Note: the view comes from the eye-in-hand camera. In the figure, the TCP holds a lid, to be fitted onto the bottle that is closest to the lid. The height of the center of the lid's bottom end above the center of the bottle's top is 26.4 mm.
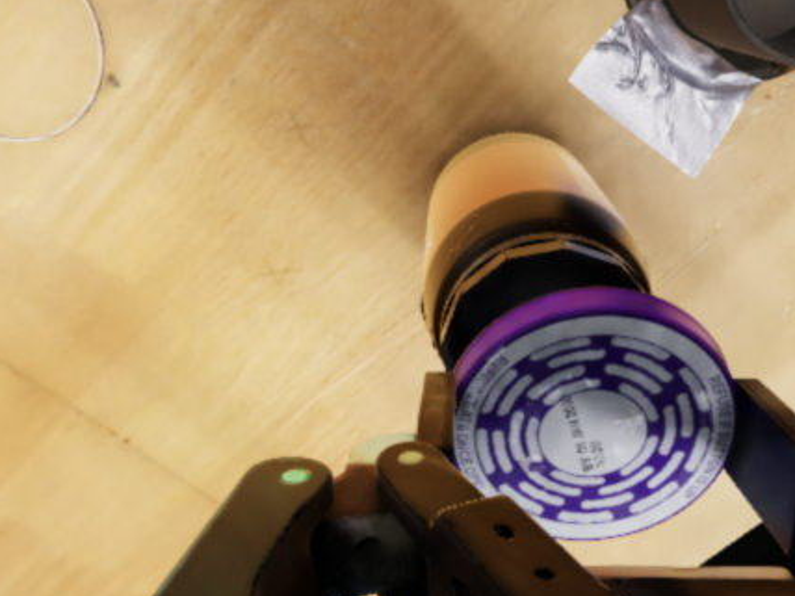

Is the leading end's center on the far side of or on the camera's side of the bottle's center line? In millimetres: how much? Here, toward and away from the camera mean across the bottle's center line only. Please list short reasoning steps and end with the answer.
Leading end at [586, 411], bottle at [552, 353]
Gap along the axis ≈ 26.4 mm
Pushed straight on, it lands at [568, 357]
Its miss has a component of 8.6 px away from the camera
Scale that way ≈ 3.25 px/mm
Offset = 8.6 / 3.25 = 2.6 mm
Answer: 2.6 mm to the far side
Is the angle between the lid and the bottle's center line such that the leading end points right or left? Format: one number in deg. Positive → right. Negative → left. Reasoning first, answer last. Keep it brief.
Leading end at [586, 411]
10 mm back along its center line: [593, 439]
If it were straight, that would be at [595, 436]
The difference has a component of 2.3 px left
At about 4.53 px/mm, that's 2.3 / 4.53 = 0.5 mm
Its back end leans asin(0.5 / 10) = 3° that way, so its leading end points right
Answer: 3
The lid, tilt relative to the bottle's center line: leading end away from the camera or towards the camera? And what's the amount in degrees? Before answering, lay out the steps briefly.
If it were straight, the lid would be seen about 35° from end-on
It's seen about 38° from end-on
Its back end leans 38 - 35 = 3° away from the camera, so its leading end points towards the camera
Answer: 3° towards
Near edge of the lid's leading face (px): [549, 292]
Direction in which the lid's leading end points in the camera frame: [-0.01, -0.45, 0.89]
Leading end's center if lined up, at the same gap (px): [568, 407]
